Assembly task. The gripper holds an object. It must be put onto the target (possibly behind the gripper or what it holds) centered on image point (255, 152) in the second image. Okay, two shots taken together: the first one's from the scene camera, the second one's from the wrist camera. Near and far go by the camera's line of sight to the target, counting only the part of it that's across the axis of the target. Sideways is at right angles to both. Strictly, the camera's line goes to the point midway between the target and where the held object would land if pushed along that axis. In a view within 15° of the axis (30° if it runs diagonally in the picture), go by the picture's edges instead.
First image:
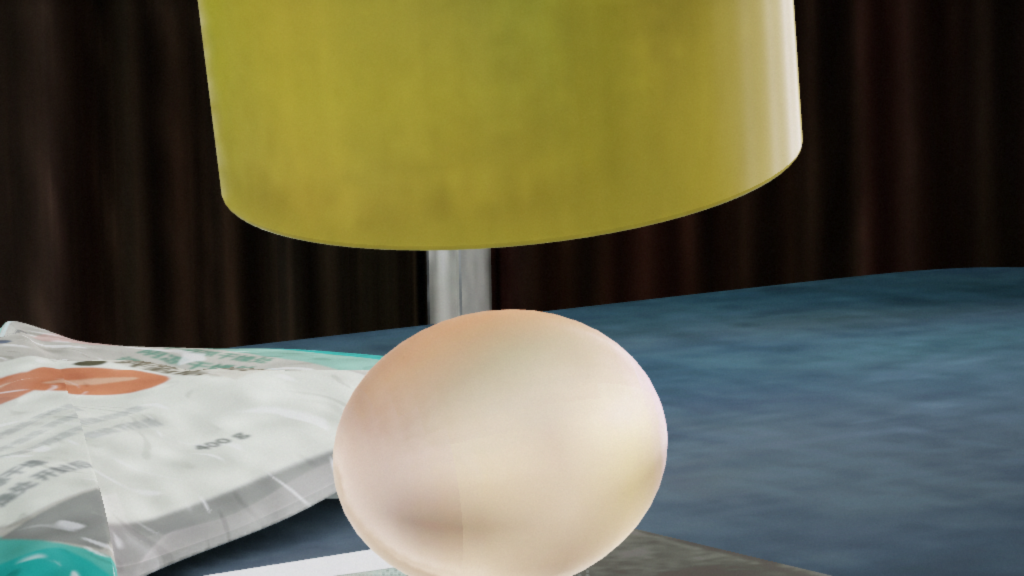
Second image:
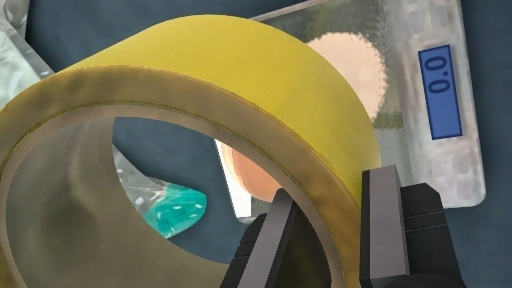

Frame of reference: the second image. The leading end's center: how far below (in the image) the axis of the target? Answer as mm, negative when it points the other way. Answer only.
-2.6
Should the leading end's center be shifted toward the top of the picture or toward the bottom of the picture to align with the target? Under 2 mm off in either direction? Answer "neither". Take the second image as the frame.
Down
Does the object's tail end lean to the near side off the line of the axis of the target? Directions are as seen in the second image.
Yes
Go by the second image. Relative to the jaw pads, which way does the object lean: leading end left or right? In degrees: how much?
0°
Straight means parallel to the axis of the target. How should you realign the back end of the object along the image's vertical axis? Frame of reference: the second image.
Tilt it up
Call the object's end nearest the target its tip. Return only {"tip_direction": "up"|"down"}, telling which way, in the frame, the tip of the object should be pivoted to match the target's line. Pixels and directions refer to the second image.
{"tip_direction": "down"}
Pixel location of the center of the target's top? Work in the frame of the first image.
(502,313)
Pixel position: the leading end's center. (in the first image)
(511,163)
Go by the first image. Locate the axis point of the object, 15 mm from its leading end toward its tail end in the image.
(503,80)
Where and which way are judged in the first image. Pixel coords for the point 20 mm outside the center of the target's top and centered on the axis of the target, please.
(498,200)
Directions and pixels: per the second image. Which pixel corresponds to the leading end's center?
(223,169)
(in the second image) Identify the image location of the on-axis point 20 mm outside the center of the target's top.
(233,171)
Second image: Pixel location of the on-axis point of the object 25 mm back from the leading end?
(198,211)
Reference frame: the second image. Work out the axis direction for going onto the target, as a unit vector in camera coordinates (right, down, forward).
[0.39, -0.31, 0.87]
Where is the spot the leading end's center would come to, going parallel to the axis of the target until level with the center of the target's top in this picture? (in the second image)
(254,145)
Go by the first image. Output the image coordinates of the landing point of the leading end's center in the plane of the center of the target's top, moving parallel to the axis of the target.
(516,311)
